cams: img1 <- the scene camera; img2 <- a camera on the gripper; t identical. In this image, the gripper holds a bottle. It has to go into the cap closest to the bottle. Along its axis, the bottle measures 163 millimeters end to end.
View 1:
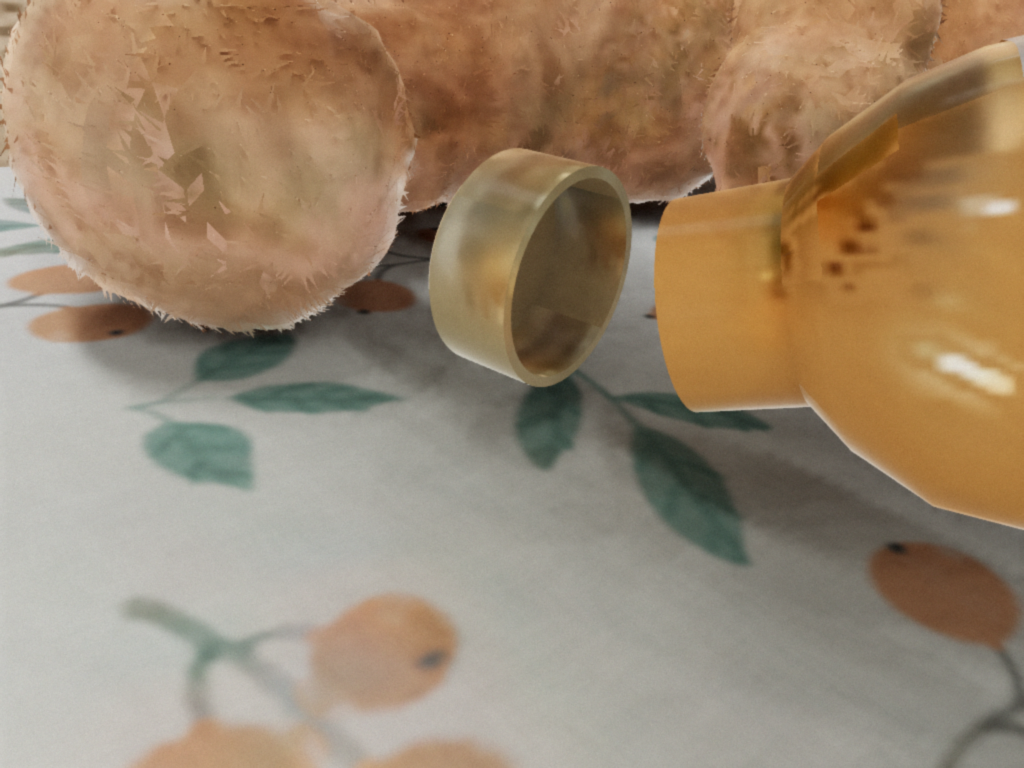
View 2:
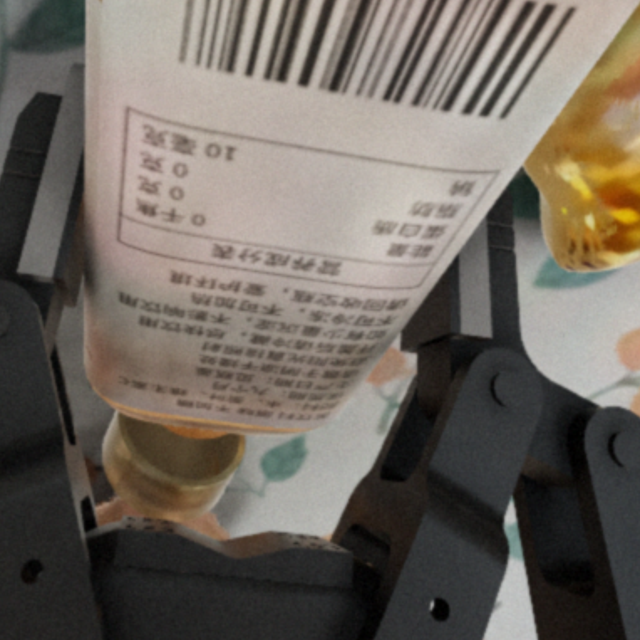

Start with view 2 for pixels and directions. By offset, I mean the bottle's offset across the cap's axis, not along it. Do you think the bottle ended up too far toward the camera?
Yes
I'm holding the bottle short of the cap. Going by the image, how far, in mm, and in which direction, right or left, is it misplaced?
1.7 mm, left
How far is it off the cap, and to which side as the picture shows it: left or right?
1.7 mm to the left
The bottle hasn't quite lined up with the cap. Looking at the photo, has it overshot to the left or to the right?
It has overshot to the left.
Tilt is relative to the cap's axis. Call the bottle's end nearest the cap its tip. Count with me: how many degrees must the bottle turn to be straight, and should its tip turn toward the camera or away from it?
23 degrees, toward the camera.
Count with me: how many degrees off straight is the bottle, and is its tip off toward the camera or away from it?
23 degrees, away from the camera.
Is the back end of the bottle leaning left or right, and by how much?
Left, 4°
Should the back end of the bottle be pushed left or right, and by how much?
Right, 4°
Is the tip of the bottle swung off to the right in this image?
Yes.
